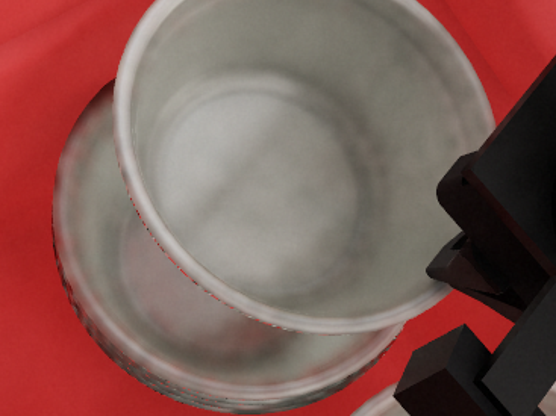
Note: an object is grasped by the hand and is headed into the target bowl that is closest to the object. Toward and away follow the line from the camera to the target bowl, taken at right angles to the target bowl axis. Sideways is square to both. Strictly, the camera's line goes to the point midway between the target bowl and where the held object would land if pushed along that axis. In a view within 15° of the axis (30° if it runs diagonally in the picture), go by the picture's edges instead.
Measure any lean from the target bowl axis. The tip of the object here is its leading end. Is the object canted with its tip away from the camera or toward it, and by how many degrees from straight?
Tip toward the camera, 5.0°
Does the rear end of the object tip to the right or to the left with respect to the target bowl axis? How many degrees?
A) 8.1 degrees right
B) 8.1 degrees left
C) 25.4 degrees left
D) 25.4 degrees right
A
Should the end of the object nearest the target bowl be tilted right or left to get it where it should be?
right
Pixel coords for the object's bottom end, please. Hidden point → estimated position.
[259, 190]
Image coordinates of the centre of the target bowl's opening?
[244, 214]
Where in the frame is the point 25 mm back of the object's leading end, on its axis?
[282, 166]
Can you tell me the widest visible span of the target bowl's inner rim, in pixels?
354
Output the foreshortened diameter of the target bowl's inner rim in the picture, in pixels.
326
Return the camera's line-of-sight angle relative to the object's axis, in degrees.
29.1
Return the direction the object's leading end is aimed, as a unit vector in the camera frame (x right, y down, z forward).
[-0.31, 0.37, 0.87]
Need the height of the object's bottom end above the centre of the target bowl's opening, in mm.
27.6
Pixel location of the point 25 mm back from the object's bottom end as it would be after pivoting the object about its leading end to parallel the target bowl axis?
[272, 166]
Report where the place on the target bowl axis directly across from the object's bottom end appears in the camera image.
[257, 189]
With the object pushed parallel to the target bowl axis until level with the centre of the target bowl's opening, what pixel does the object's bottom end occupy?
[246, 215]
